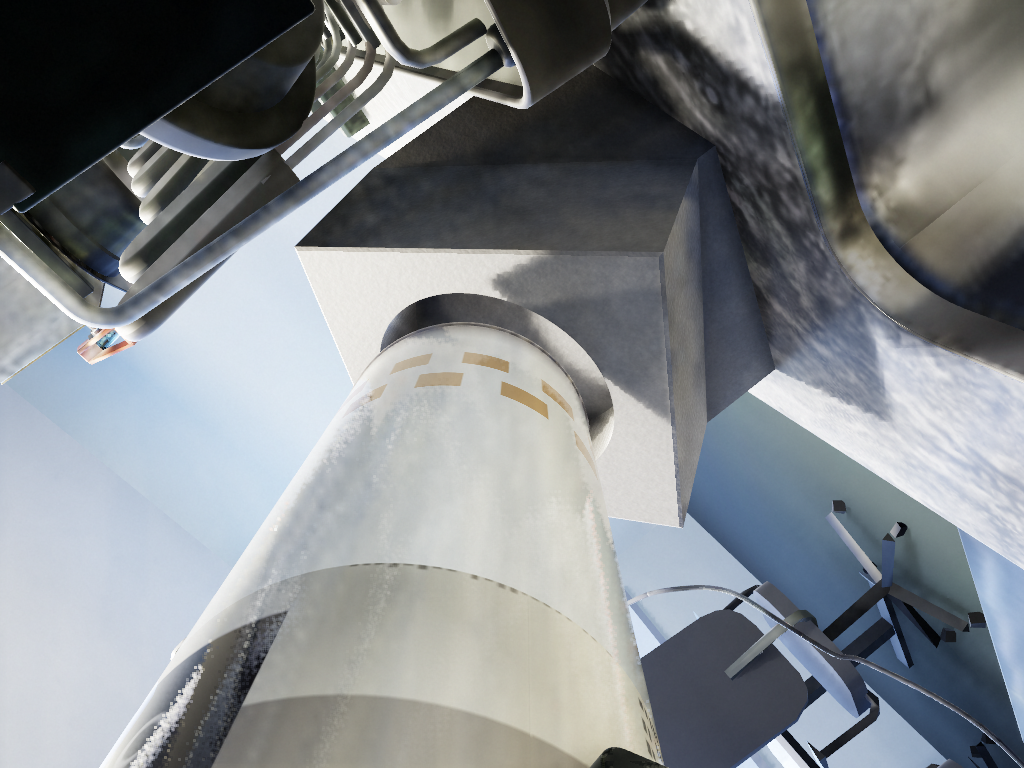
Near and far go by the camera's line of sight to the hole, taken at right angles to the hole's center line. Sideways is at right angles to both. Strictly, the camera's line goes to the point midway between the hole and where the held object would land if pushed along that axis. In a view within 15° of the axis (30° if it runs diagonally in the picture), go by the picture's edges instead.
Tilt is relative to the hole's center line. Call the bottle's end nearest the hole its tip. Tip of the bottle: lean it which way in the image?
Right
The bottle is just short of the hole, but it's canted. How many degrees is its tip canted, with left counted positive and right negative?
+7°
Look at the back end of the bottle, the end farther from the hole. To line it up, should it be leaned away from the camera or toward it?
Away
